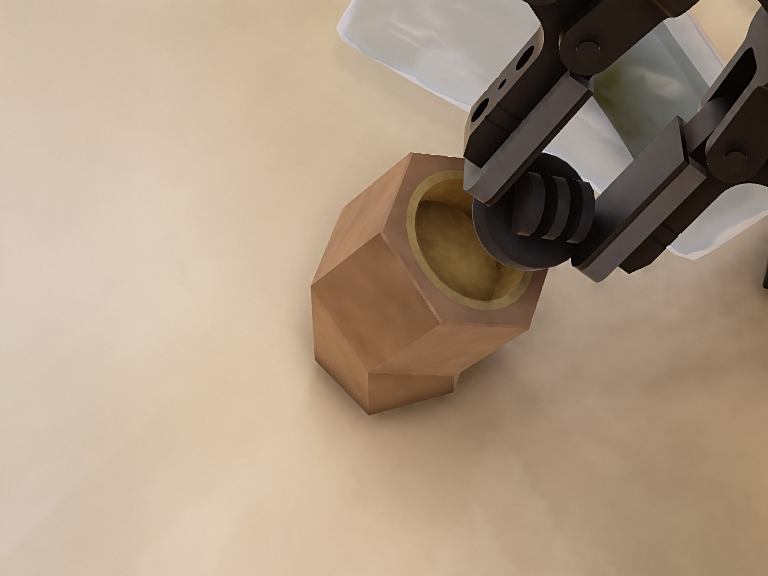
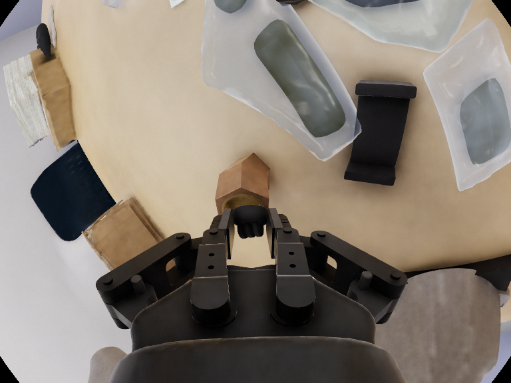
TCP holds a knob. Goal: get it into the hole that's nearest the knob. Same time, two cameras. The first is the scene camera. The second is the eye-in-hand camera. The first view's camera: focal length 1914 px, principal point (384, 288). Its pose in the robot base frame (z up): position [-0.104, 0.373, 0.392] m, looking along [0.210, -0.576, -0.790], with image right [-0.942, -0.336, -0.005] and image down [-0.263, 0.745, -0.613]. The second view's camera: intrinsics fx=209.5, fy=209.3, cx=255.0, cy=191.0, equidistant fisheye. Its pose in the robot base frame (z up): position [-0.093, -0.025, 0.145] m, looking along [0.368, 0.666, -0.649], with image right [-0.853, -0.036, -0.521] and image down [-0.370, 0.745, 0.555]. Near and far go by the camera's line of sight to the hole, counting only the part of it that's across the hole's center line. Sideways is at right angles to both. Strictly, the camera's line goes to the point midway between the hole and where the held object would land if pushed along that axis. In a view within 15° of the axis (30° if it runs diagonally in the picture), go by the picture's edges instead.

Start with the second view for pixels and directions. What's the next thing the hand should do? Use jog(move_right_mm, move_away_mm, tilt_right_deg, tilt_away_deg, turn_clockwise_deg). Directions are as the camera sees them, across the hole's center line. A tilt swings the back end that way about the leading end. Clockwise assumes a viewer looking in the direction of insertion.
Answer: jog(-6.2, 8.0, -1, -21, 0)
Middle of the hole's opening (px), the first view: (471, 239)
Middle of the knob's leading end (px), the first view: (524, 213)
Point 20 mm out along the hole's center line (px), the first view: (519, 204)
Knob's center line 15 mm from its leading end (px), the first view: (552, 206)
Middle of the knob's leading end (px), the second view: (250, 211)
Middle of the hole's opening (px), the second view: (242, 209)
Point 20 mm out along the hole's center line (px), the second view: (242, 228)
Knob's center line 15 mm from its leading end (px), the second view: (250, 229)
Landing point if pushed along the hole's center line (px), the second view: (250, 202)
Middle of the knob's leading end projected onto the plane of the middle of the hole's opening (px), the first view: (502, 229)
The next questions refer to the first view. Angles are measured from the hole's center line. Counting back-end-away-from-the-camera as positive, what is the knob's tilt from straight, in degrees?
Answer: -19.4 degrees
